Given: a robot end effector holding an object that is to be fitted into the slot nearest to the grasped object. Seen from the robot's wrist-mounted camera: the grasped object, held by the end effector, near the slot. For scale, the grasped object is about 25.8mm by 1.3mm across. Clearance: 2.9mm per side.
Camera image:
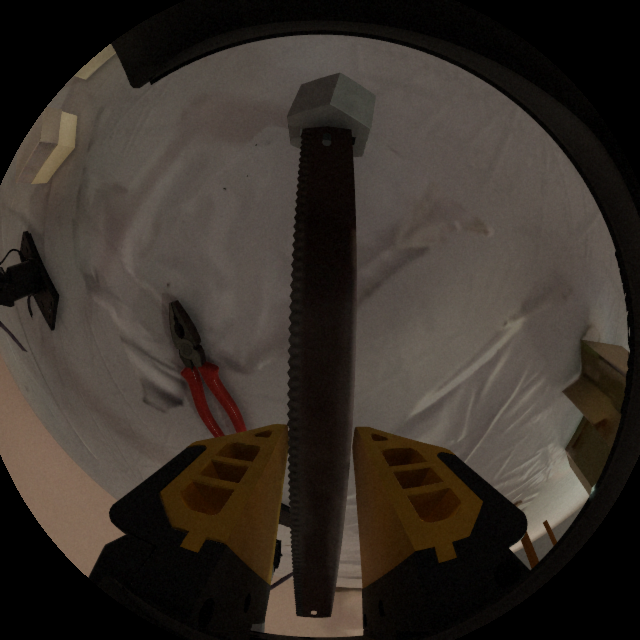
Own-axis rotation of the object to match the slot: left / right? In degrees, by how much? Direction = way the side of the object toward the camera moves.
3° right
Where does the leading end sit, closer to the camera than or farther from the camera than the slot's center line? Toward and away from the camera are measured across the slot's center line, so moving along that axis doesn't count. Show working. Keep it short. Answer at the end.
Leading end at (327, 127), slot at (327, 136)
Gap along the axis ≈ 1.6 mm
Pushed straight in, it lands at (327, 125)
Its miss has a component of 10.7 px closer to the camera
Scale that way ≈ 1.16 px/mm
Offset = 10.7 / 1.16 = 9.2 mm
Answer: Closer
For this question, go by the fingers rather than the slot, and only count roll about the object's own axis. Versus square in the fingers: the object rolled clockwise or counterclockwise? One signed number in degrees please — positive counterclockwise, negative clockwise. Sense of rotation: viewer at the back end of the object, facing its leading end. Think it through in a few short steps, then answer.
Across its leading end, its midline runs from (309, 127) to (345, 127)
Square in the fingers, that would run from (308, 127) to (345, 127)
So it's rolled about 0°
Answer: 0
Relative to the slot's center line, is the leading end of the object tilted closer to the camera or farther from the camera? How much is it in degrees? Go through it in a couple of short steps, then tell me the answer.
Leading end at (327, 127)
50 mm back along its center line: (325, 199)
If it were straight, that would be at (307, 201)
The difference has a component of 4.7 px closer to the camera
At about 1.02 px/mm, that's 4.7 / 1.02 = 4.6 mm
Its back end leans asin(4.6 / 50) = 5° that way, so its leading end points farther from the camera
Answer: 5° farther
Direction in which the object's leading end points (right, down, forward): [0.03, -1.00, 0.07]
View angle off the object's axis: 40°
